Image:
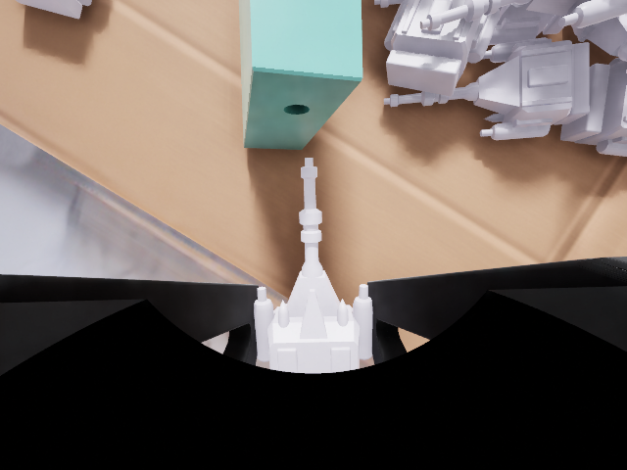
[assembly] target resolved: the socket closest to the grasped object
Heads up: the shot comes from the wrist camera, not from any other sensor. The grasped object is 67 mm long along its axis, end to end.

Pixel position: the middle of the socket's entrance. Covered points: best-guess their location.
x=296, y=109
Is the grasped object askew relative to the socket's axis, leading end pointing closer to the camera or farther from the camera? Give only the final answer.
closer
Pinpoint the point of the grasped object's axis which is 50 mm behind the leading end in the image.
x=314, y=329
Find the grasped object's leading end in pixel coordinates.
x=308, y=157
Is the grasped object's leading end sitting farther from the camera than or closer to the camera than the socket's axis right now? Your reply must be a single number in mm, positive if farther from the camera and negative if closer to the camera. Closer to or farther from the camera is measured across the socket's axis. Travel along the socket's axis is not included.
+2.3
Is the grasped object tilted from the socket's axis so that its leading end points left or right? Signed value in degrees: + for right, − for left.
0
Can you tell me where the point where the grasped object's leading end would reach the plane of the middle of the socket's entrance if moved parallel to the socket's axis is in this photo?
x=307, y=112
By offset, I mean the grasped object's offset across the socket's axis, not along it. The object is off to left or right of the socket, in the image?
Right
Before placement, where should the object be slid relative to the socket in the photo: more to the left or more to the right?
It should be slid more to the left.
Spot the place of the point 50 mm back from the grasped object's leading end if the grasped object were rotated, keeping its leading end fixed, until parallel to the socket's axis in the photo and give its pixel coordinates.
x=313, y=344
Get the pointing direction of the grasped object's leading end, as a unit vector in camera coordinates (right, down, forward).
[-0.03, -0.98, -0.22]
